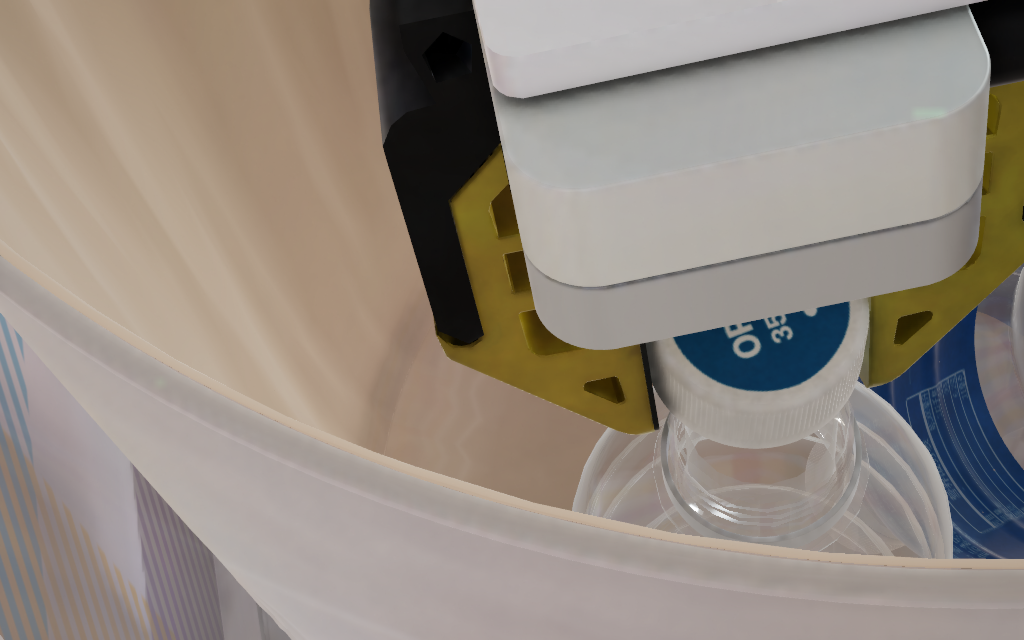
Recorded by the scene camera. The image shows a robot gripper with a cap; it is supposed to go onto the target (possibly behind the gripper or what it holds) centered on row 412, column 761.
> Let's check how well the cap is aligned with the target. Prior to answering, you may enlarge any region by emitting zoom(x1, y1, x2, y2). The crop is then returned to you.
zoom(490, 150, 940, 600)
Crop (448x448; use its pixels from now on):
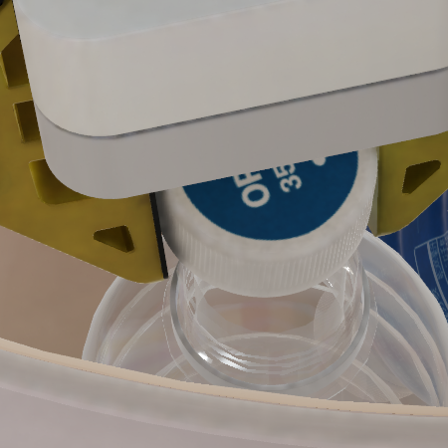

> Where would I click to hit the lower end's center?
(261, 195)

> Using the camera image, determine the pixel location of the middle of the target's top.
(269, 261)

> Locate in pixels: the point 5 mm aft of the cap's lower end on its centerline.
(263, 182)

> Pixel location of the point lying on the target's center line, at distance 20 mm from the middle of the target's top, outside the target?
(270, 200)

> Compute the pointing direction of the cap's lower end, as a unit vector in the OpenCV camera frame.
[0.07, 0.38, 0.92]

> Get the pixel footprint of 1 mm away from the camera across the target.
6.2

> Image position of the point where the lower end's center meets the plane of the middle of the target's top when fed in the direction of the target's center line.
(261, 235)

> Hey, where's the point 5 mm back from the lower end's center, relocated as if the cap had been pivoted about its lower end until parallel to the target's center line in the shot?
(261, 179)

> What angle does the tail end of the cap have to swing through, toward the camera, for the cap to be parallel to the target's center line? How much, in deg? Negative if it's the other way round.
-5

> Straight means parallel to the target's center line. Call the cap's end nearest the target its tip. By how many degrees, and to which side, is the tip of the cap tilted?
2° to the left

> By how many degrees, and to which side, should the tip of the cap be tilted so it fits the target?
2° to the right

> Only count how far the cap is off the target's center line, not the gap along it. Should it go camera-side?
Yes.

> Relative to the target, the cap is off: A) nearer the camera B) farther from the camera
B
